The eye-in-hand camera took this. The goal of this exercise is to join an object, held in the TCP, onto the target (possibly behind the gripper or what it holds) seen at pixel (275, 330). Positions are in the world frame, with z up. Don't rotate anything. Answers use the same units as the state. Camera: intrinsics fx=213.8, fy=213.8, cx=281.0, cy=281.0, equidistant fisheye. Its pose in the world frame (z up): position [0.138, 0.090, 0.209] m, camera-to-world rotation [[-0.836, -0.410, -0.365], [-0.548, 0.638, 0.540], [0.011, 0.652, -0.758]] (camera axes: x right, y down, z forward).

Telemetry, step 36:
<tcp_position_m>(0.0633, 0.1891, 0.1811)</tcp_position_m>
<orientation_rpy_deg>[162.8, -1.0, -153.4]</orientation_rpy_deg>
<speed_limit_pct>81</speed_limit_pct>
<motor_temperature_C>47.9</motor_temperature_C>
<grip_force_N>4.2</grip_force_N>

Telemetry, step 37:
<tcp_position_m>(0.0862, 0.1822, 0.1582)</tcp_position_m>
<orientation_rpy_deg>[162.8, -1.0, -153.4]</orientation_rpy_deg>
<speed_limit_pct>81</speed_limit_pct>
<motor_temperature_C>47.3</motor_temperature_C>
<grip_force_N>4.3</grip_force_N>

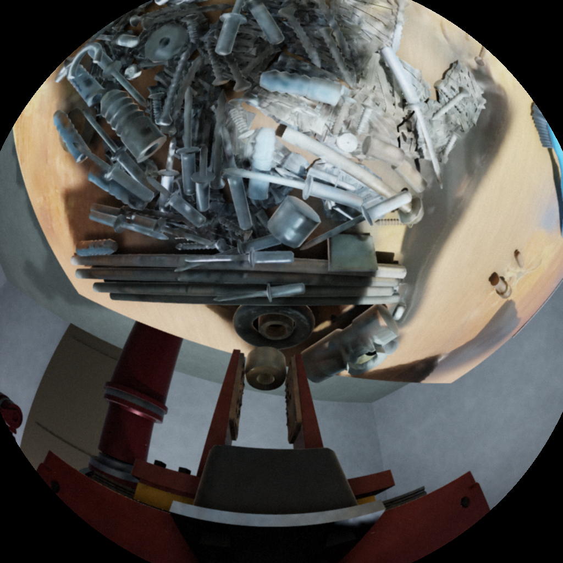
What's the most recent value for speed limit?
81%
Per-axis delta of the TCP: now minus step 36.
(0.0229, -0.0069, -0.0229)
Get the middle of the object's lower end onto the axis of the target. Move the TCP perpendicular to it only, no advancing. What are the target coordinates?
(0.0824, 0.1776, 0.1582)
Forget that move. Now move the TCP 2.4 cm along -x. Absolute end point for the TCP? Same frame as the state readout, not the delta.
(0.0622, 0.1822, 0.1582)
